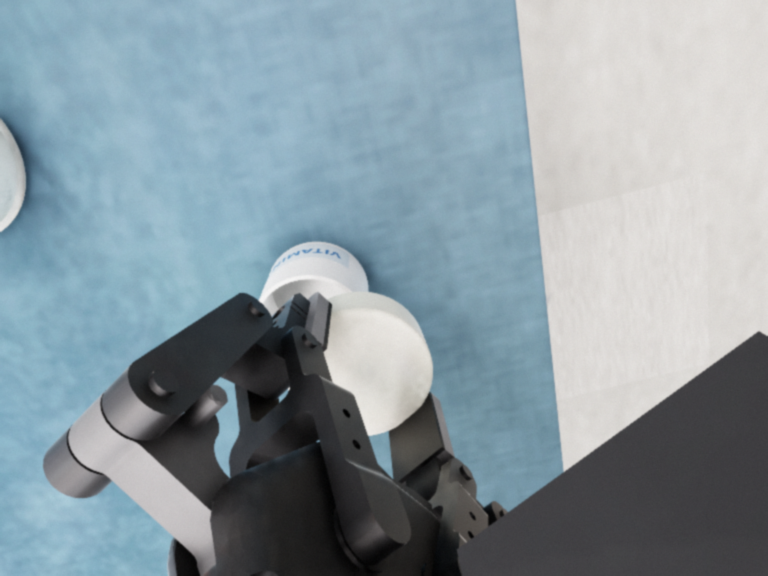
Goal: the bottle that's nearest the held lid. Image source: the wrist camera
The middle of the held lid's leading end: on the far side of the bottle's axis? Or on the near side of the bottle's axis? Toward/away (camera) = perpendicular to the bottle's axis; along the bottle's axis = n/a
Far side

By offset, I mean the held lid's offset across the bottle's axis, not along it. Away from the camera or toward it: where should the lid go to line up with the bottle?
Toward it

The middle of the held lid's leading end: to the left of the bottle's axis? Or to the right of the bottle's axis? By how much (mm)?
20 mm right

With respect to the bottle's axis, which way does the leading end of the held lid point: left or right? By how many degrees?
0.7 degrees left

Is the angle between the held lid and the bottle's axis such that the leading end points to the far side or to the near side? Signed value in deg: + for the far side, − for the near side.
1.0

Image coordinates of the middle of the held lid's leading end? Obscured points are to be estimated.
(359, 352)

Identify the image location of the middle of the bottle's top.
(310, 329)

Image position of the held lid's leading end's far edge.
(353, 407)

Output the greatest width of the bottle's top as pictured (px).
118

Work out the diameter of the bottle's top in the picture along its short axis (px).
104

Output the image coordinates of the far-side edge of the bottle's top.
(307, 379)

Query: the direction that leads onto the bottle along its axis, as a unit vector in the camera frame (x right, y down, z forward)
[-0.05, -0.38, 0.92]

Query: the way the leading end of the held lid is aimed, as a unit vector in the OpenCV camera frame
[-0.06, -0.37, 0.93]

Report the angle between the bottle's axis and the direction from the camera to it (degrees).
27.4

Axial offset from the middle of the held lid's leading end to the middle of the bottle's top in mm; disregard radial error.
10 mm

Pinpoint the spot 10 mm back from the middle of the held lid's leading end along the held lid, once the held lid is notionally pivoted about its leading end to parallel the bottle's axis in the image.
(359, 364)

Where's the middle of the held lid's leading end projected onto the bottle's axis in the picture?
(308, 340)

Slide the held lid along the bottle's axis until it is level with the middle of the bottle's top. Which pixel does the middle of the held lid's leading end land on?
(359, 340)
